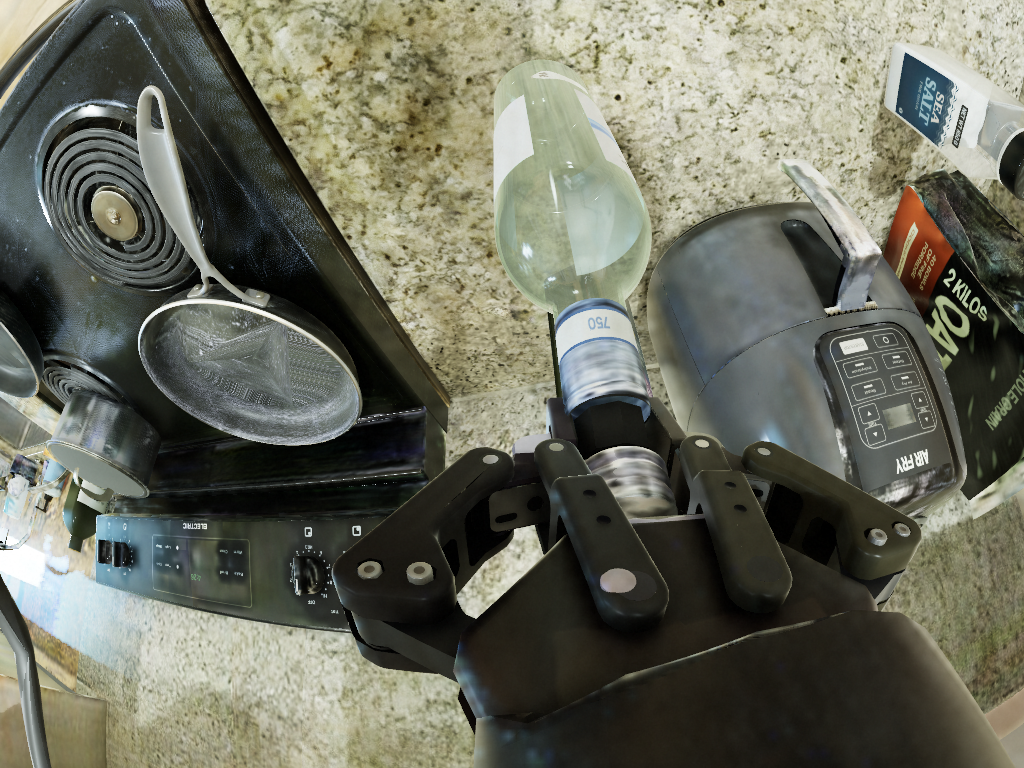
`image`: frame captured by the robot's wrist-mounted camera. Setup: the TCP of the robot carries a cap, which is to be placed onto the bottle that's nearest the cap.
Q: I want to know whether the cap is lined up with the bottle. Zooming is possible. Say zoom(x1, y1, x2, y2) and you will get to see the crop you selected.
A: zoom(540, 410, 680, 550)
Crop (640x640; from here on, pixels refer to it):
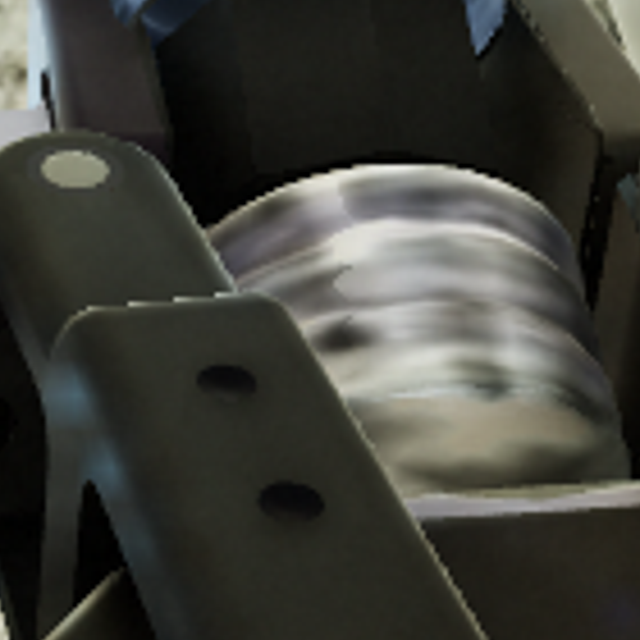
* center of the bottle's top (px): (346, 229)
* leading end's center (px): (365, 306)
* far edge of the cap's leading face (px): (383, 426)
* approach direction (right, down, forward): [-0.03, -0.82, 0.57]
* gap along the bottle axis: 6.6 mm
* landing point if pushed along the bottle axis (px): (352, 218)
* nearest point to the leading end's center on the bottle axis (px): (359, 316)
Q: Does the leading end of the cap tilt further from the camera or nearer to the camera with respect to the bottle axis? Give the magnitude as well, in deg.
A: further, 16°
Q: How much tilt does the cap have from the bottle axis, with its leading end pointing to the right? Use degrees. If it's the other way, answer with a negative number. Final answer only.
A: -1
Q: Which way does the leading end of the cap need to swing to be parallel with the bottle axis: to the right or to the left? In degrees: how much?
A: right, 1°
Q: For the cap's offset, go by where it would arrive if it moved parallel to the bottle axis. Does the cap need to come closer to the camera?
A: No.
